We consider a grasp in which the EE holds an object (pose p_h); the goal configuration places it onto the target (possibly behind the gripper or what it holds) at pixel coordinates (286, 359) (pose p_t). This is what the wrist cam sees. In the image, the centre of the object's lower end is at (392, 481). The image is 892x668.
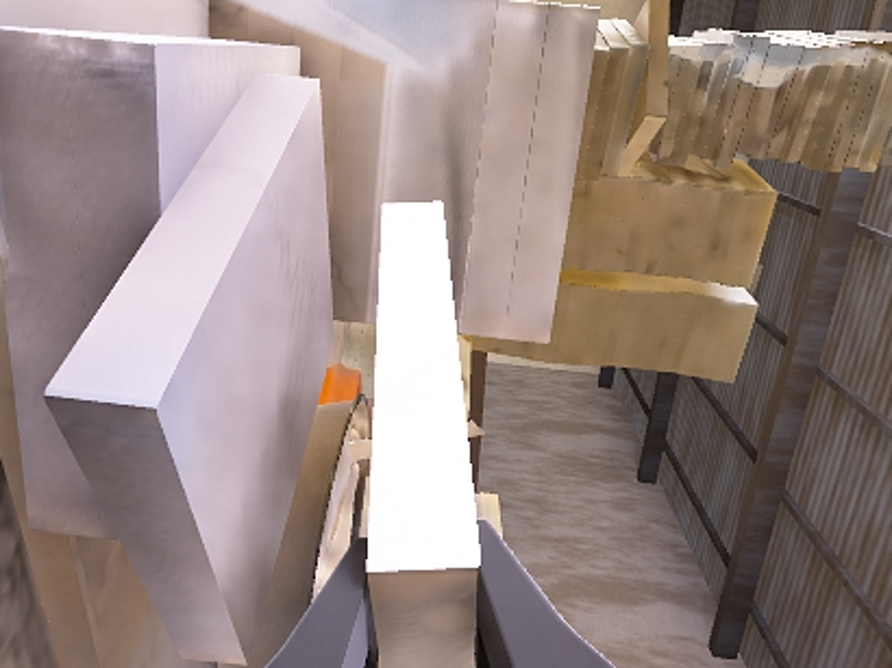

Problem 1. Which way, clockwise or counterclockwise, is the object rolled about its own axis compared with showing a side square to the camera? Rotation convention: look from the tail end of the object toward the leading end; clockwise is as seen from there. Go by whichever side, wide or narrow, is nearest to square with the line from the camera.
Clockwise
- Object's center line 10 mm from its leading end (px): (434, 479)
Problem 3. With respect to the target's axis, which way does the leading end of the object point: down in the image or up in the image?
Down
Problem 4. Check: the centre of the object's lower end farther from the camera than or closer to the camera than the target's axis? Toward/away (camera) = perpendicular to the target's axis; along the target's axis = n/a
Farther
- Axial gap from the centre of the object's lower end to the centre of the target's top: 27.4 mm
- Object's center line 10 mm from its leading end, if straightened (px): (434, 486)
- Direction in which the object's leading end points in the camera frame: [-1.00, 0.04, 0.01]
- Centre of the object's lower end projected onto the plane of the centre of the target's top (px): (277, 467)
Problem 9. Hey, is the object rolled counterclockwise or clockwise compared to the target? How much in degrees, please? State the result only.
Clockwise, 6 degrees
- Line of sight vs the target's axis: 78 degrees
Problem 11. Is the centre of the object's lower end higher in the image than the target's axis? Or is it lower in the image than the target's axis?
Lower
